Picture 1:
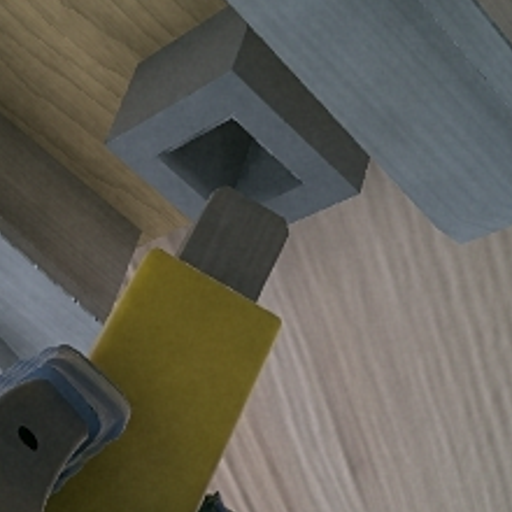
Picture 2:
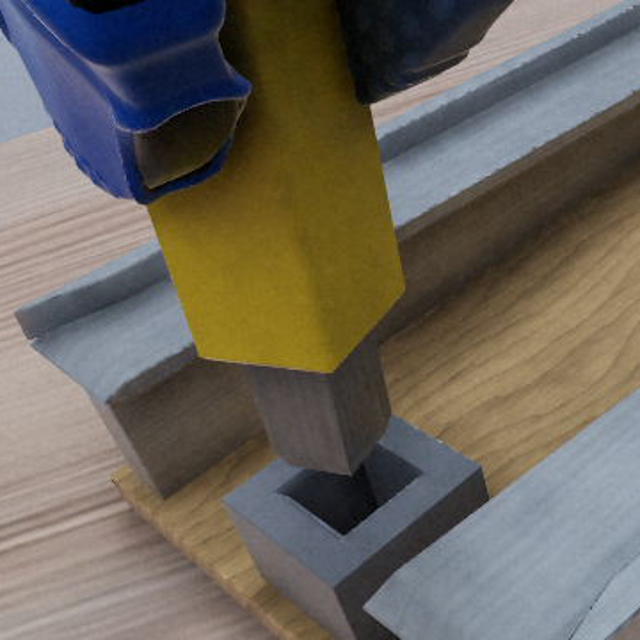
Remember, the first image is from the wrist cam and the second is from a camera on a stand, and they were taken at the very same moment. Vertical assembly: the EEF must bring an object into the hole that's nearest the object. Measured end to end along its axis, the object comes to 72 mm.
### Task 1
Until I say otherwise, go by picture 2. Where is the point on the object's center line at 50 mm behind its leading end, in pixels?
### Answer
(231, 57)
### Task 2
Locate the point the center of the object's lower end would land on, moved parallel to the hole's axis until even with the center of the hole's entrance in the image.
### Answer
(358, 504)
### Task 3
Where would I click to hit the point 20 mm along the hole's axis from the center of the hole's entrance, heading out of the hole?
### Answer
(306, 374)
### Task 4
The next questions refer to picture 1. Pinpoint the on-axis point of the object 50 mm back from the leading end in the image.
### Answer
(101, 500)
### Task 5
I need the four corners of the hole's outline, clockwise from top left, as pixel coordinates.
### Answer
(160, 156), (230, 118), (299, 183), (227, 216)
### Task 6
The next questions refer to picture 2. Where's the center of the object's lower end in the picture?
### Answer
(337, 450)
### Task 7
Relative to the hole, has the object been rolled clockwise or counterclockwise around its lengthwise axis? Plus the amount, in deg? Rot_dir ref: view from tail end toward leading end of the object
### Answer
counterclockwise, 23.9°
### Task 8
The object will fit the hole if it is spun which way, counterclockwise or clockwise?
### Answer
clockwise
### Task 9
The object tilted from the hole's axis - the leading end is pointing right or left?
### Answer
left
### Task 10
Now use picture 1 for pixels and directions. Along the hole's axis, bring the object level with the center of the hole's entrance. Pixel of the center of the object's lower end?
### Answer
(261, 165)
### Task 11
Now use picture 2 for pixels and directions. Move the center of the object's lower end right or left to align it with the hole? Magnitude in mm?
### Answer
left, 0.3 mm
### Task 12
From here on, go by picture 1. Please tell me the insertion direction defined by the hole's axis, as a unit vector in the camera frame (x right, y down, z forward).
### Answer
[0.31, -0.82, 0.49]
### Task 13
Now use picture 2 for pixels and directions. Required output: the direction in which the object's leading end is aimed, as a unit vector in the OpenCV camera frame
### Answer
[0.16, 0.76, 0.63]
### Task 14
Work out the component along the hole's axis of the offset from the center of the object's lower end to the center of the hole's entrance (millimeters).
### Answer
10.5 mm
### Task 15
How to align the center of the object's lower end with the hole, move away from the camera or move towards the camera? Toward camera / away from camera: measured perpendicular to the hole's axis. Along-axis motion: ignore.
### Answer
away
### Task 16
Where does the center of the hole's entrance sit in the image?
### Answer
(347, 482)
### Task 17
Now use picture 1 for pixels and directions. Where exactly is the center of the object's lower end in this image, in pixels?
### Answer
(243, 219)
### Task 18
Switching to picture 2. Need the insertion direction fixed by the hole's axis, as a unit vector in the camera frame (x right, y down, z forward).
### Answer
[0.21, 0.68, 0.70]
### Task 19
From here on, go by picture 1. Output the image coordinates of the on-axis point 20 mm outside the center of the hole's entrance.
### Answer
(192, 273)
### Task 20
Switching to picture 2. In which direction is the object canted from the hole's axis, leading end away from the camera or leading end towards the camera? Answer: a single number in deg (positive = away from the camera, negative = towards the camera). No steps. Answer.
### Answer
-4.6
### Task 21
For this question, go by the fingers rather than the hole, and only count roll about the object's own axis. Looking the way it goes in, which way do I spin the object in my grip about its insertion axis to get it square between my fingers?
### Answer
Clockwise
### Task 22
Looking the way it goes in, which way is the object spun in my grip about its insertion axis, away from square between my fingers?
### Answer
Counterclockwise
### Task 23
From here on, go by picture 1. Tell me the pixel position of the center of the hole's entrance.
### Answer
(228, 169)
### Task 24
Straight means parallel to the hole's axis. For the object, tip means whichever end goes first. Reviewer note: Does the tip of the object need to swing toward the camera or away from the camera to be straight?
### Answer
The tip needs to swing 1.8° toward the camera.
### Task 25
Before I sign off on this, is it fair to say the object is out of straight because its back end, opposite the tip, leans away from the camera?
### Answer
No
